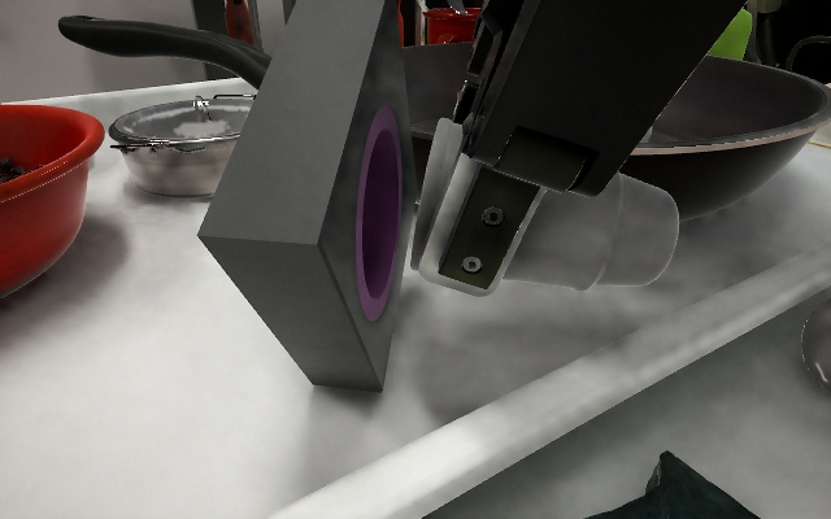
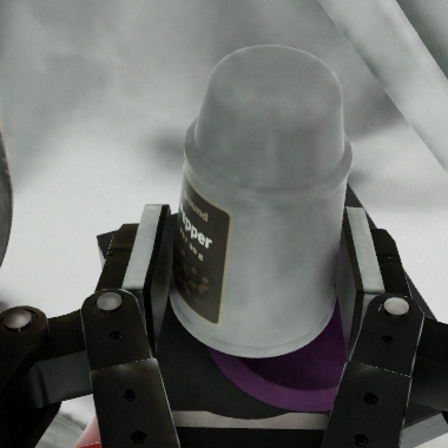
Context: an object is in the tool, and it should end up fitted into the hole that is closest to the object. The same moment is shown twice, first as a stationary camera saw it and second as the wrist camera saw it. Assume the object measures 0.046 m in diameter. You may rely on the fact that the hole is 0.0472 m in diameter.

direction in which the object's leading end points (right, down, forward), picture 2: [-0.08, 0.76, 0.65]
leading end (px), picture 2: [252, 288]
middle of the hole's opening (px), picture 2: [302, 312]
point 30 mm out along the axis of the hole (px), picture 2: [316, 252]
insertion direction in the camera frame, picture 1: [-0.99, -0.08, 0.13]
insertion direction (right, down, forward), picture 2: [-0.07, 0.66, 0.75]
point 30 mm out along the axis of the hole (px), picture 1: [491, 222]
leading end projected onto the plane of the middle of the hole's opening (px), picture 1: [393, 193]
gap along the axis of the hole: 10.0 mm
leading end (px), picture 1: [426, 195]
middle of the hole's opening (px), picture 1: [383, 215]

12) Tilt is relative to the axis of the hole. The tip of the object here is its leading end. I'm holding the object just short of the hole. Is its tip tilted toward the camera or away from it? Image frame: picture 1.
Toward the camera.

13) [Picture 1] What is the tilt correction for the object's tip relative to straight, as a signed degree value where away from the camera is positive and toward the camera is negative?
+4°
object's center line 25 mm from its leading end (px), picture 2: [259, 224]
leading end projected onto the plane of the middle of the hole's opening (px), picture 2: [250, 307]

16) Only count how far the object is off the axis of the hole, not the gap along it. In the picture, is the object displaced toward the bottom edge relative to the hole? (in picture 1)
No

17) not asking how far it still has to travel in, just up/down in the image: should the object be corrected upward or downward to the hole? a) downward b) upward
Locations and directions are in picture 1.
a
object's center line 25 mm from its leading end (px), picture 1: [508, 211]

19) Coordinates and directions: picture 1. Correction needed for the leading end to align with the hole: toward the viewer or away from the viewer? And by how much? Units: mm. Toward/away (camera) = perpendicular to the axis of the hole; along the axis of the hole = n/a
13.6 mm toward

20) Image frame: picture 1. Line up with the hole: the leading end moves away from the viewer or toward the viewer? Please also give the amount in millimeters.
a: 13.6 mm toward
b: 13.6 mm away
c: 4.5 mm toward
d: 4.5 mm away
a

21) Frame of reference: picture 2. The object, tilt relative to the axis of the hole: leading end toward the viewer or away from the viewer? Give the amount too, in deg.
8 deg toward
